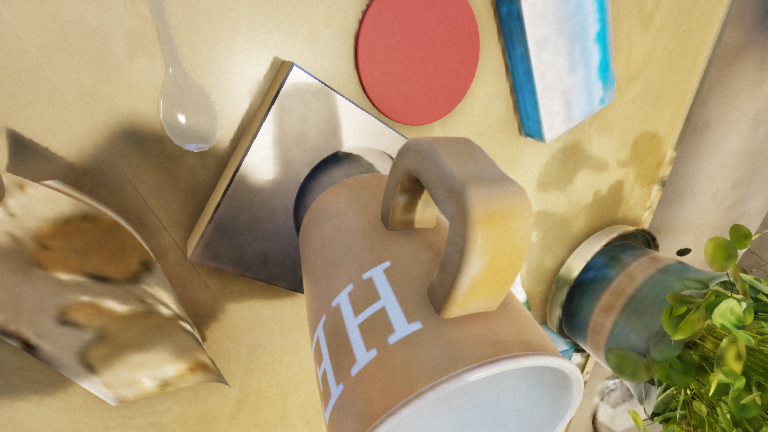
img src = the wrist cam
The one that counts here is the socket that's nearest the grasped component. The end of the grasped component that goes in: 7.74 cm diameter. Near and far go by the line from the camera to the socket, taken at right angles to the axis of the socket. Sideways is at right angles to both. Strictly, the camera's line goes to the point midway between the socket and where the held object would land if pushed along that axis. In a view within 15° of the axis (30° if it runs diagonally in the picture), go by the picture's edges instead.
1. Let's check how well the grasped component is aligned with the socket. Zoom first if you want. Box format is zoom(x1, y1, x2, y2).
zoom(180, 40, 570, 430)
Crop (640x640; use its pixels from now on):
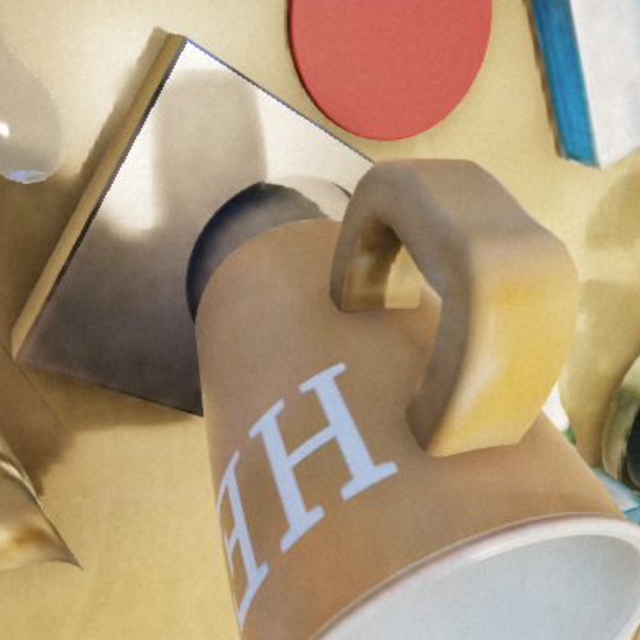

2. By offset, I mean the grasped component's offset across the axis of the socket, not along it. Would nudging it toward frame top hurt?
No
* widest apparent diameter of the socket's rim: 208 px
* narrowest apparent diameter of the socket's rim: 179 px
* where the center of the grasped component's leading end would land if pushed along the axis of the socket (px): [283, 291]
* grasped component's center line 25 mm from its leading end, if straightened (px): [331, 340]
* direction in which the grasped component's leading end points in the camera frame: [-0.32, -0.55, 0.77]
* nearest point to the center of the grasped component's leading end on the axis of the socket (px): [308, 294]
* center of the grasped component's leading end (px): [301, 310]
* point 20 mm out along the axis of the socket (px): [310, 297]
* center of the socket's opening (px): [289, 277]
